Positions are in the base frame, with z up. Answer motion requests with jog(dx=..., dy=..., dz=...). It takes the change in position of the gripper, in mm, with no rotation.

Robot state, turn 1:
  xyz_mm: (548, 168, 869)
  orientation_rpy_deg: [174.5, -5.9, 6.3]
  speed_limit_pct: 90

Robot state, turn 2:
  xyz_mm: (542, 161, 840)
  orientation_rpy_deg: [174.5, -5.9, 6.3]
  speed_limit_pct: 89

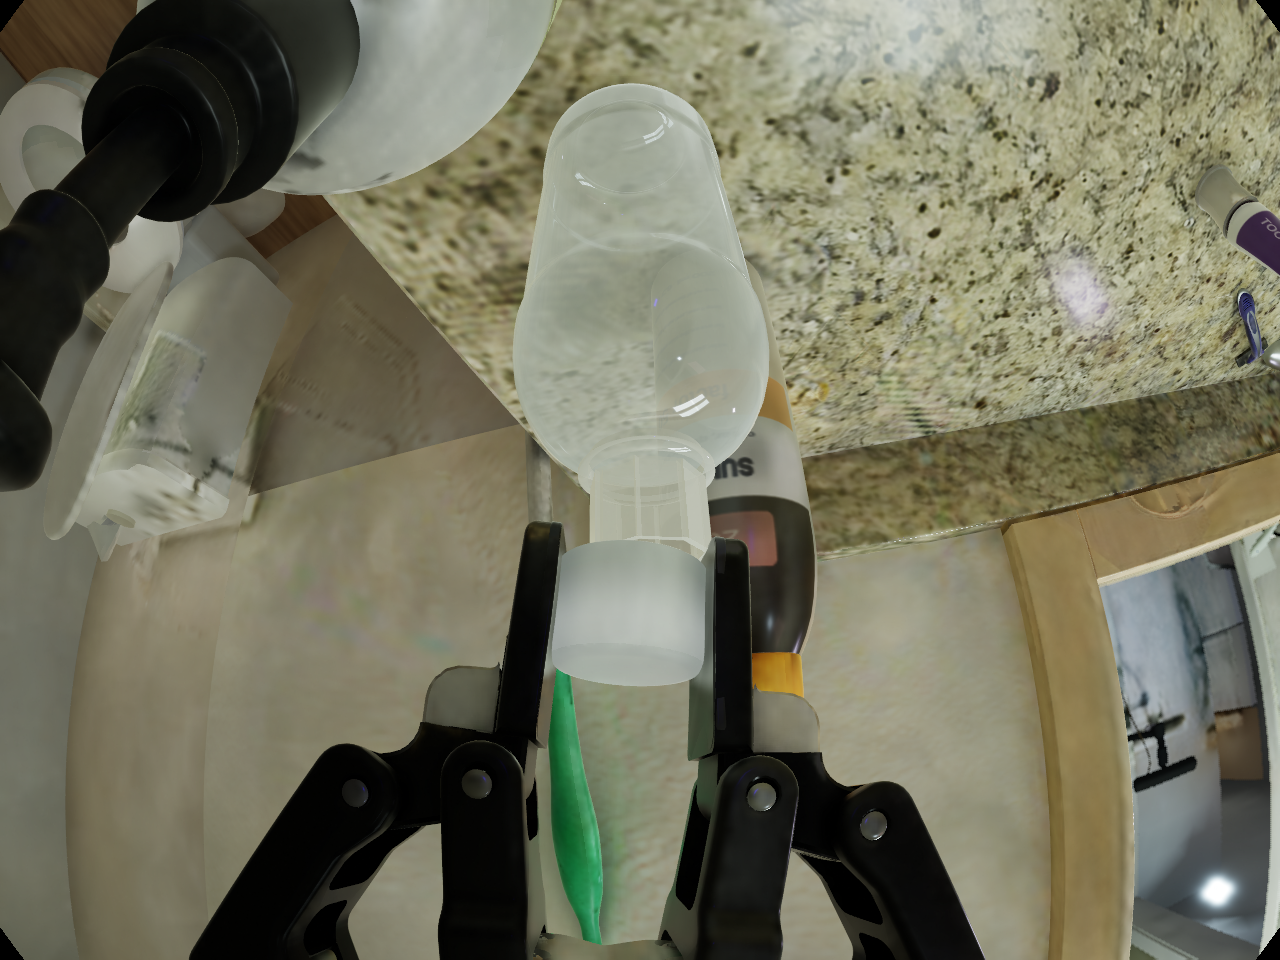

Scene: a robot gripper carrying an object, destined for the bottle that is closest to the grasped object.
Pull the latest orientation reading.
[174.5, -5.9, 6.3]
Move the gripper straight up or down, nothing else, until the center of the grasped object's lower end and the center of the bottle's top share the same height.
jog(dx=0, dy=0, dz=-3)
